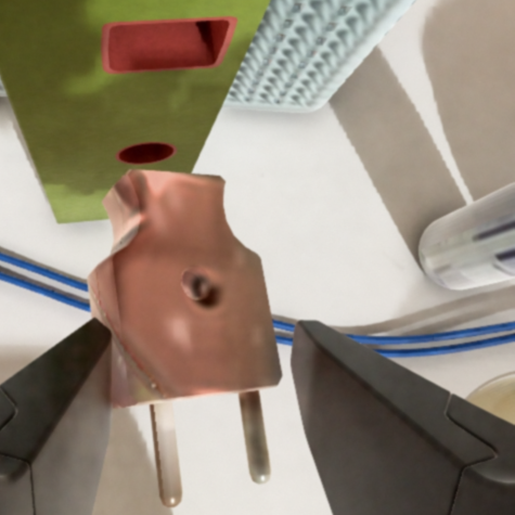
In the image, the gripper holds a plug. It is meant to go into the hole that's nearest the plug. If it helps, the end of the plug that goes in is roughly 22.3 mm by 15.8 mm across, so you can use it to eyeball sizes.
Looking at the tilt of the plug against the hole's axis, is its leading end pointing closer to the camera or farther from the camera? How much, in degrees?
Farther, 7°

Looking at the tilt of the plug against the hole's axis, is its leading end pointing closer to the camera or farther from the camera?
Farther

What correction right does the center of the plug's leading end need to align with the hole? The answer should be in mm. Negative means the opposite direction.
4

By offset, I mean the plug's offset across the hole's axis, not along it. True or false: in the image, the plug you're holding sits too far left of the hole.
True

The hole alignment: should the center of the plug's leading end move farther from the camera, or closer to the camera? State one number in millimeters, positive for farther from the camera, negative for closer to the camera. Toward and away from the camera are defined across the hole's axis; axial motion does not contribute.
-3

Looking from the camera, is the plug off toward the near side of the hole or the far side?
Far side

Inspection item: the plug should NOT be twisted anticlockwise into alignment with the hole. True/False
False

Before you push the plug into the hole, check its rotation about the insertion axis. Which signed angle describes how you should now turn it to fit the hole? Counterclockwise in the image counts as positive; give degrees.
+20°

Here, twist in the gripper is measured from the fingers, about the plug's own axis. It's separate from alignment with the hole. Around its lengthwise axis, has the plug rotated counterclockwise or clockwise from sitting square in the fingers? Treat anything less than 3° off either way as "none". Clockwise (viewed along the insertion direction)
Clockwise

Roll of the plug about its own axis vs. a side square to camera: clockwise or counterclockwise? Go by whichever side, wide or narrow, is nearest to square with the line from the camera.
Clockwise
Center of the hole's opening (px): (166, 47)
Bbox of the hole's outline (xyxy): [108, 19, 232, 71]
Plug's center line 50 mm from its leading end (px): (199, 441)
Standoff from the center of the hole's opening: 28 mm
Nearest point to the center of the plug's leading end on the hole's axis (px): (183, 177)
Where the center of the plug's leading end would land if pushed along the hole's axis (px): (146, 57)
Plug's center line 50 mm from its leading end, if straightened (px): (193, 438)
